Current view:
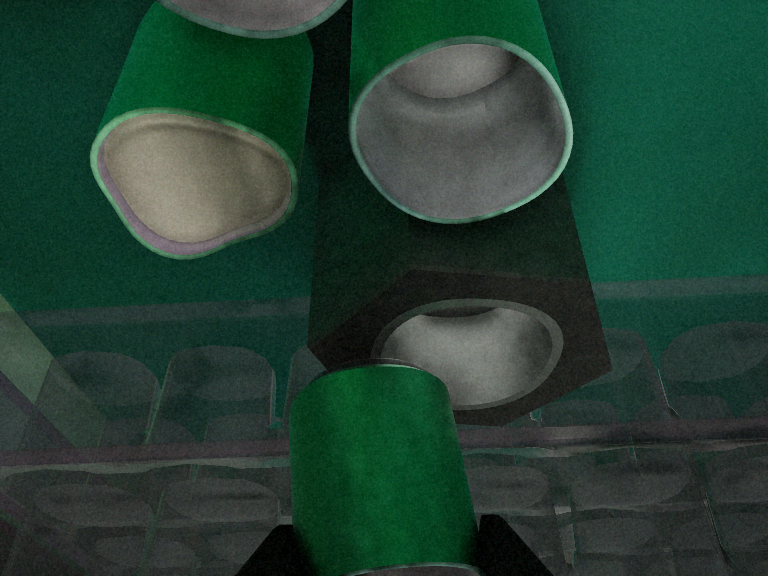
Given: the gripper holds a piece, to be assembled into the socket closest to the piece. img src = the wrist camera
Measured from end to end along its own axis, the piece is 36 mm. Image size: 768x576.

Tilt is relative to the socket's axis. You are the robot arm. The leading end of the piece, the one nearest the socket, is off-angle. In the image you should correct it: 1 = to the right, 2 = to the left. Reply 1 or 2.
1
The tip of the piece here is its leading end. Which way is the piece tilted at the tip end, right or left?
Left
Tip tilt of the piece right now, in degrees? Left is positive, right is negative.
+6.6°
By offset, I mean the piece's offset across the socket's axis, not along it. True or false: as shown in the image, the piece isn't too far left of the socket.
False
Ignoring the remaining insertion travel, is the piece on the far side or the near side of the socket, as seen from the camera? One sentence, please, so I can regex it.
It is on the far side.
